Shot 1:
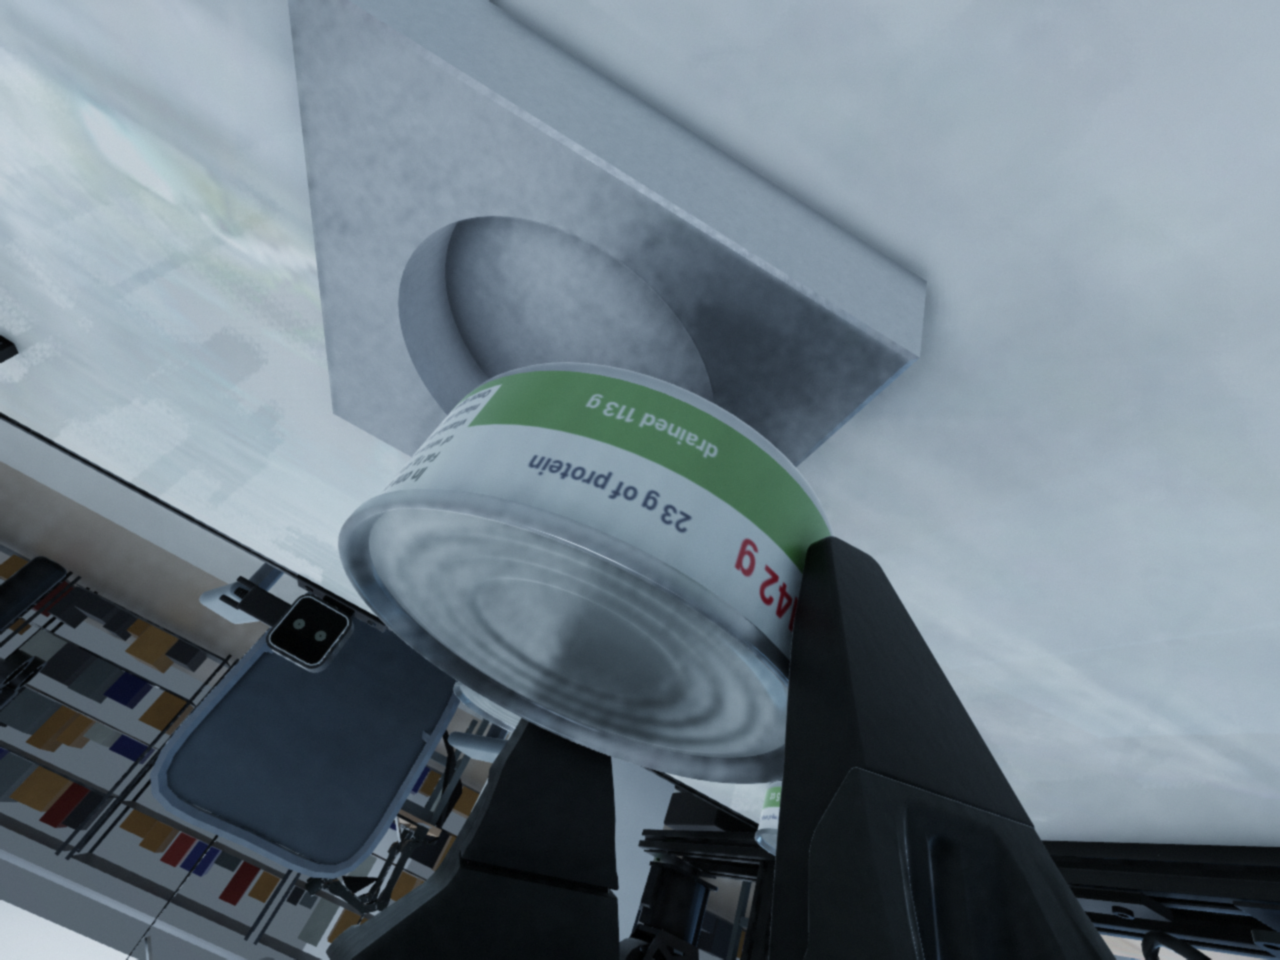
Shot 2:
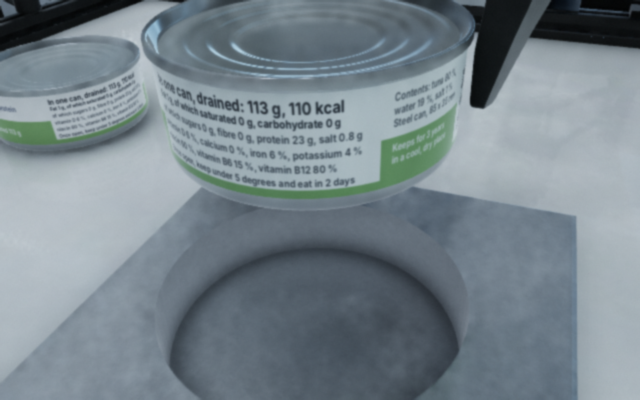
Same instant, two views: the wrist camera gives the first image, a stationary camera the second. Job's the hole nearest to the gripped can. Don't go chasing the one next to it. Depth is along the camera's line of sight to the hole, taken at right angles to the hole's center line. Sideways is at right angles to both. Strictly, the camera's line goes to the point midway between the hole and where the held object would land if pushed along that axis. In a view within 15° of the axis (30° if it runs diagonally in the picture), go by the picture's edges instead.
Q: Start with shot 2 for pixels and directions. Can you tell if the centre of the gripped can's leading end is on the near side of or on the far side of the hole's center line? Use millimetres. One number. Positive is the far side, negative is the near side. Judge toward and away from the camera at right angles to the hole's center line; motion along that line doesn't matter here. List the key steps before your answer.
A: Shot 2: leading end at (313, 135), hole at (311, 288)
Shot 1: leading end at (633, 519), hole at (550, 387)
Let g be the gap along the axis, d the offset away from shot 2's camera, and s the offset to the right in shot 2
s ≈ 2.3 mm
In shot 2 it looks 45.0 mm out along the axis: 0.72 g + 0.69 d - 0.01 s = 45.0
In shot 1 it looks 11.8 mm out along the axis: 0.76 g - 0.36 d + 0.54 s = 11.8
Solving: g = 30.0 mm, d = 34.0 mm
Answer: 34.0
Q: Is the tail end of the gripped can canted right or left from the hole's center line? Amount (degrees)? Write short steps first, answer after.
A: Leading end at (313, 135)
30 mm back along its center line: (308, 36)
If it were straight, that would be at (309, 36)
The difference has a component of 0.5 px left
At about 3.72 px/mm, that's 0.5 / 3.72 = 0.1 mm
Its tail end leans asin(0.1 / 30) = 0° that way
Answer: 0°
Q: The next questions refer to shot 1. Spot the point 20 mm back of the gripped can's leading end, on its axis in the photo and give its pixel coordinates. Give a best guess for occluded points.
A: (596, 598)
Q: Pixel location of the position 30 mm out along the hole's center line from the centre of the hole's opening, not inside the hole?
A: (489, 470)
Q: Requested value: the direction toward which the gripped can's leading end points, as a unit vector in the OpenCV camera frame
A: [0.35, -0.71, 0.61]
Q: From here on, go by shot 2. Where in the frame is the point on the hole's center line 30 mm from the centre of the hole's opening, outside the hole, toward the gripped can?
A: (307, 199)
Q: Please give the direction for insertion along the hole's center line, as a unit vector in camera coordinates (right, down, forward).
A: [0.03, 0.82, 0.57]
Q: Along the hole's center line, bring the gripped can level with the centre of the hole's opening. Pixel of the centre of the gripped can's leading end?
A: (316, 215)
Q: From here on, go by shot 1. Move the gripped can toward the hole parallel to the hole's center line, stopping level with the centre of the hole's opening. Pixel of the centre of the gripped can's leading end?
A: (678, 426)
